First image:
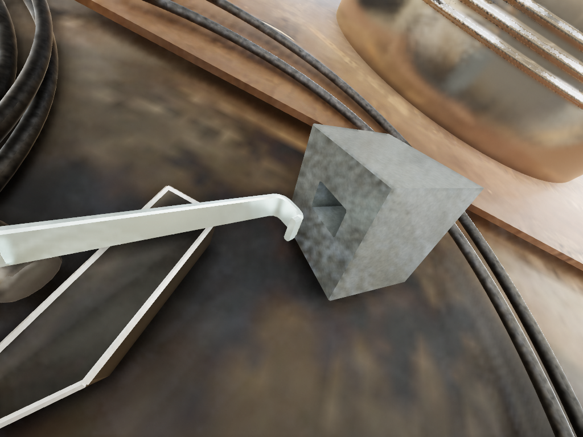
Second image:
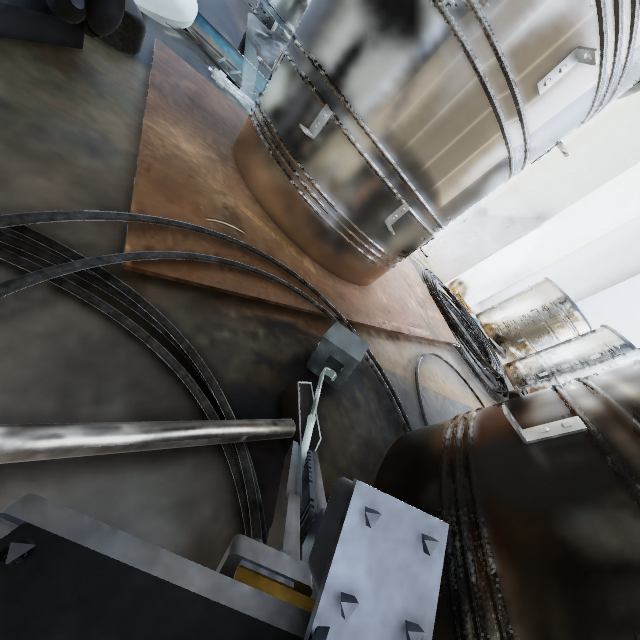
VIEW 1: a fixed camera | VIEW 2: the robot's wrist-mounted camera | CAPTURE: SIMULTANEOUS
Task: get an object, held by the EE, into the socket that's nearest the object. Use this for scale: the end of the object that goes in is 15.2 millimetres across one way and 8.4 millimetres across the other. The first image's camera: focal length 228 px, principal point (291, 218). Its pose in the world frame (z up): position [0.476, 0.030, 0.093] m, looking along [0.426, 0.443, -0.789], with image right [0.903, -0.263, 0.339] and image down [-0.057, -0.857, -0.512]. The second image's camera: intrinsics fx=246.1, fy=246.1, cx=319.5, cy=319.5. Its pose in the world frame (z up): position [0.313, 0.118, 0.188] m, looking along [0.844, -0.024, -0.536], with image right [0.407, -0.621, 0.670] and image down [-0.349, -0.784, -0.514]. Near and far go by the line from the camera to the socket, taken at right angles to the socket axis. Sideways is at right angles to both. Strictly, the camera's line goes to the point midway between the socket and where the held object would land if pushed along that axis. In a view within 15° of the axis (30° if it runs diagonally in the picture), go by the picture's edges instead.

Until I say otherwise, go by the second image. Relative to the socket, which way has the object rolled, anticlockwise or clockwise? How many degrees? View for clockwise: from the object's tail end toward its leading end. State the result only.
0 deg
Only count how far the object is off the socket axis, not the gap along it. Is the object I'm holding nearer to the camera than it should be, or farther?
It's farther than it should be.
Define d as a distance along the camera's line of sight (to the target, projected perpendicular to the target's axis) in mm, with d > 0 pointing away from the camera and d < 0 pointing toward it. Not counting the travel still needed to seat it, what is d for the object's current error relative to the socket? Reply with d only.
2
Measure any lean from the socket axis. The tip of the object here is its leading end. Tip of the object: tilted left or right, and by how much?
Left by 15°
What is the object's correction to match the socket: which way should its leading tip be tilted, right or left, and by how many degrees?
Right, 15 degrees
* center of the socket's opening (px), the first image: (326, 208)
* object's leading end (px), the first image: (292, 214)
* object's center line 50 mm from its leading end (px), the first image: (102, 252)
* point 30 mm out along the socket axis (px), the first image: (243, 212)
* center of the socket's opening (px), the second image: (334, 363)
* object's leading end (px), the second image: (329, 371)
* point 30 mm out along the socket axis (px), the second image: (323, 379)
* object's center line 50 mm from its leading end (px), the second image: (321, 408)
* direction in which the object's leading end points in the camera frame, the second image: [0.16, -0.43, 0.89]
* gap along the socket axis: 13 mm
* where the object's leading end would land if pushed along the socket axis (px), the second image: (333, 365)
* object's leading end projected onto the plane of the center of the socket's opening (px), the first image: (325, 212)
